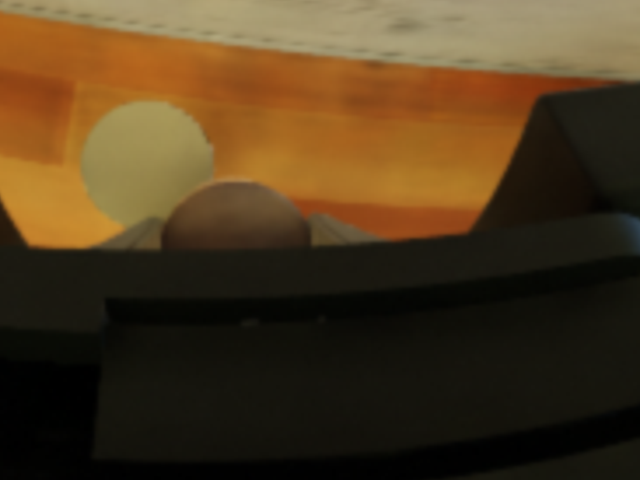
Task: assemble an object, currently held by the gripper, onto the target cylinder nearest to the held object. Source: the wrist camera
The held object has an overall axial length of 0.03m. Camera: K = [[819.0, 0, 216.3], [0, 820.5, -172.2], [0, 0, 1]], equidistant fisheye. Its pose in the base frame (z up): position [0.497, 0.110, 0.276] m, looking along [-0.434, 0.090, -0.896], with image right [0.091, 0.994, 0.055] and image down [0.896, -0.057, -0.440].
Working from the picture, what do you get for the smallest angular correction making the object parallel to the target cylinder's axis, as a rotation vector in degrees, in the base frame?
[-2, -3, 0]

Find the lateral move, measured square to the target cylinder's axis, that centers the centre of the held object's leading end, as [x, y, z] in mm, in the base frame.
[-18.6, -16.7, 0.0]

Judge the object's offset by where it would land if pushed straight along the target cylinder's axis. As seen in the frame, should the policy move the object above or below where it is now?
Above

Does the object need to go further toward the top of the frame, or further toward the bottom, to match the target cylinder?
Further toward the top

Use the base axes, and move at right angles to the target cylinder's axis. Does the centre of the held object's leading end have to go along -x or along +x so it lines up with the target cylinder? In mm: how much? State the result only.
-x, 19 mm

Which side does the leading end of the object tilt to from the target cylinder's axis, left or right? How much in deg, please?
right, 2°

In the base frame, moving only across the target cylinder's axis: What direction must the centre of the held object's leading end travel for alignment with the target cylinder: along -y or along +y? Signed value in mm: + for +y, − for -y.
-17
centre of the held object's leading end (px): (231, 241)
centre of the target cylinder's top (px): (146, 165)
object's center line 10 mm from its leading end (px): (232, 246)
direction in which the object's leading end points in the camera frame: [-0.02, 0.39, 0.92]
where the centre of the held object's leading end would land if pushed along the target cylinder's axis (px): (230, 241)
